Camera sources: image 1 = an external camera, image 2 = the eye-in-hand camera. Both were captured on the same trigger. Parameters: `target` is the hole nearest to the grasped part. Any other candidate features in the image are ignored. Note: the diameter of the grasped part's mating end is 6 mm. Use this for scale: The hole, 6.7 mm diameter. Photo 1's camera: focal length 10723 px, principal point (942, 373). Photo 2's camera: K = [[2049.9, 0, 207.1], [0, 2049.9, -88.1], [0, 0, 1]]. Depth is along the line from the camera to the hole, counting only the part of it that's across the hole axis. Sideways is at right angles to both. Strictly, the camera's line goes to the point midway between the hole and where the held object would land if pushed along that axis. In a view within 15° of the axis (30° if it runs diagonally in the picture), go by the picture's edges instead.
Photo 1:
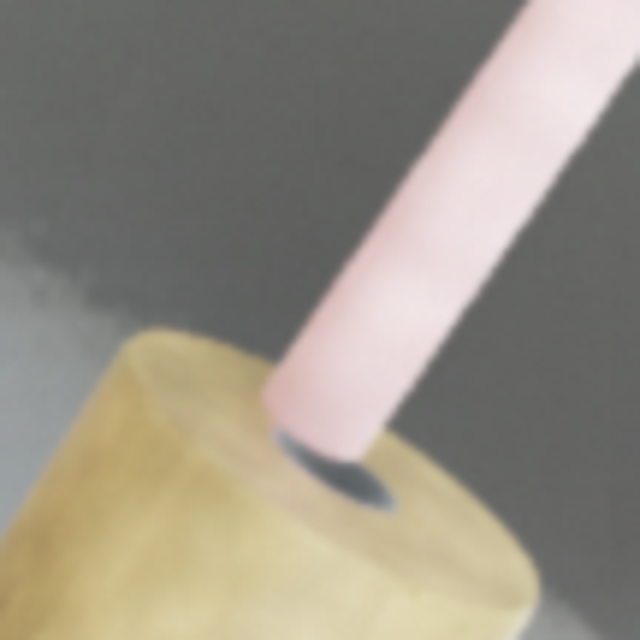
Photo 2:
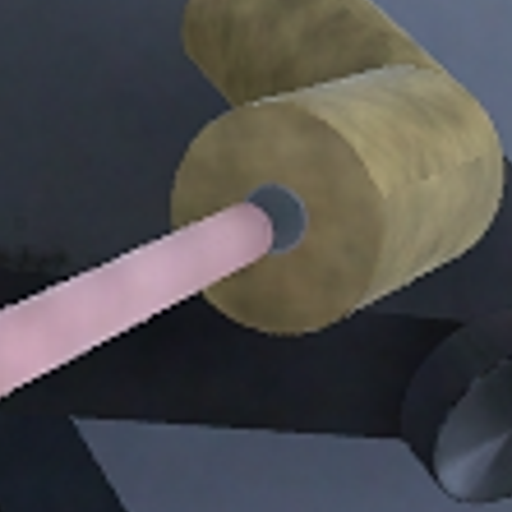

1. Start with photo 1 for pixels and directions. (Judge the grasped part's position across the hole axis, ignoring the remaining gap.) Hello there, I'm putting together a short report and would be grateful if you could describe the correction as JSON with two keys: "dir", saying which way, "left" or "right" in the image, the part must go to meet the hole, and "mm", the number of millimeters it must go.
{"dir": "right", "mm": 2}
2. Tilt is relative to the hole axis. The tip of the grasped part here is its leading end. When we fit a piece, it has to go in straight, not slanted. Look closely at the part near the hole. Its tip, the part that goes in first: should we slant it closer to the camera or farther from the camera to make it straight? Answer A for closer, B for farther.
A
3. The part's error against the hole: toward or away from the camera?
Away
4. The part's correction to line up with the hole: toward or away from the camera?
Toward
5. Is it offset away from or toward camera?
Away
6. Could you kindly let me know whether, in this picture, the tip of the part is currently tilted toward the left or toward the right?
The tip is tilted toward the left.
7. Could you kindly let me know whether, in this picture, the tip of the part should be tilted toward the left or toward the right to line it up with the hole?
The tip should be tilted toward the right.
